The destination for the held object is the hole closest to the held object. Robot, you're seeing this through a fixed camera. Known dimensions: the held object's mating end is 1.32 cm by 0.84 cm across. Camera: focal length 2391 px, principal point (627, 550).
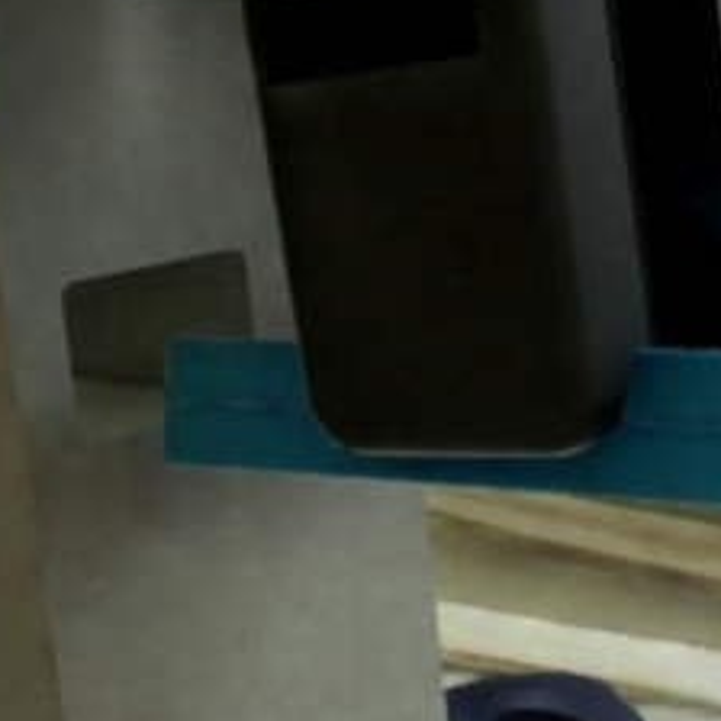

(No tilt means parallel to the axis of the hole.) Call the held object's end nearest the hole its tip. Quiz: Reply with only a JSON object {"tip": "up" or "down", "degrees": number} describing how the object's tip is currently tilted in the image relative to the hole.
{"tip": "down", "degrees": 3}

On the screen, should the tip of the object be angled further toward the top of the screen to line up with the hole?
Yes

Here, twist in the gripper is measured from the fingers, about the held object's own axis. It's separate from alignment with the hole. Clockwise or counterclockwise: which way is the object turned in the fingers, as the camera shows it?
clockwise

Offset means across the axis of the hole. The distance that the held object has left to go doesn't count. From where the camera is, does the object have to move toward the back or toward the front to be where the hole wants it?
front

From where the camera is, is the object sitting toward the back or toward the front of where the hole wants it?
back

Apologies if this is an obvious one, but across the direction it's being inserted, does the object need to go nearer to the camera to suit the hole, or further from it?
nearer

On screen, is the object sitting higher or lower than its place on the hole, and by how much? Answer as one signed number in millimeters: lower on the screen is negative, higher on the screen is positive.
-3.4 mm

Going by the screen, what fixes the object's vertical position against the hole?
Bring it higher

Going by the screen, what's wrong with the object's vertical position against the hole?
It's low

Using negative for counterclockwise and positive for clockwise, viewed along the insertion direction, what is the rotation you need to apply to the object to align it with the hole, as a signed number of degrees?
-14°
